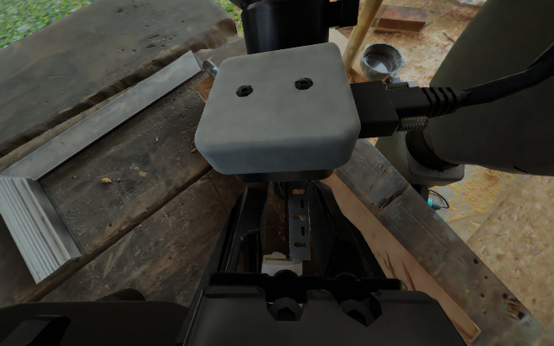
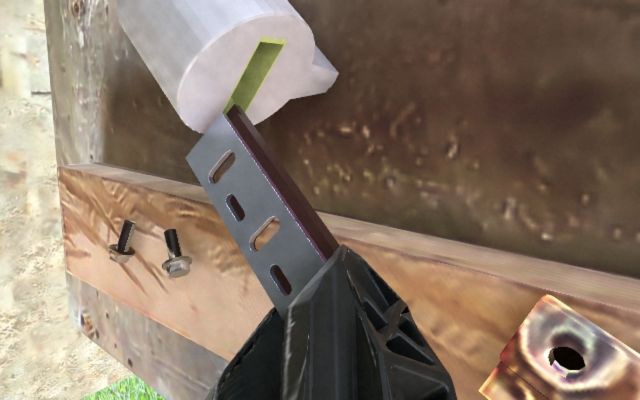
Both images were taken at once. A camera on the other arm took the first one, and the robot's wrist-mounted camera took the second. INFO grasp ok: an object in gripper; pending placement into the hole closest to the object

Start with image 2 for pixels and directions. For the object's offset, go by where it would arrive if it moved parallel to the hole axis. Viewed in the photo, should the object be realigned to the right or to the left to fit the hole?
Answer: Right

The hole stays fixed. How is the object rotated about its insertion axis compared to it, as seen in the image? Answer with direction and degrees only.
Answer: clockwise 16.5 degrees

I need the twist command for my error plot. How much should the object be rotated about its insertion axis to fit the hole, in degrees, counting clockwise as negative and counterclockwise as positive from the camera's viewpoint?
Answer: 16.5°

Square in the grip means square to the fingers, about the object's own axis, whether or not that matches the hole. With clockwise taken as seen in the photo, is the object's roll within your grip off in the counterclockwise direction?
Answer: No

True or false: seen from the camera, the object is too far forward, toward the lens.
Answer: False

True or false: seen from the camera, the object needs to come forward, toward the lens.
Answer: True

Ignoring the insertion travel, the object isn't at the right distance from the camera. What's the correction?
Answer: Bring it closer to the camera.

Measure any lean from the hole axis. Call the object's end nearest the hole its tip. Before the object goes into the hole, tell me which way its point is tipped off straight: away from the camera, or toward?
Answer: Away

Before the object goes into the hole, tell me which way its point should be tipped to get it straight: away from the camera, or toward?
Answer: Toward

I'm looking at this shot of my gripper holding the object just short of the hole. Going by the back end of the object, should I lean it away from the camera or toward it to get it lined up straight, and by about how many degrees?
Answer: Away from the camera, 5.6°
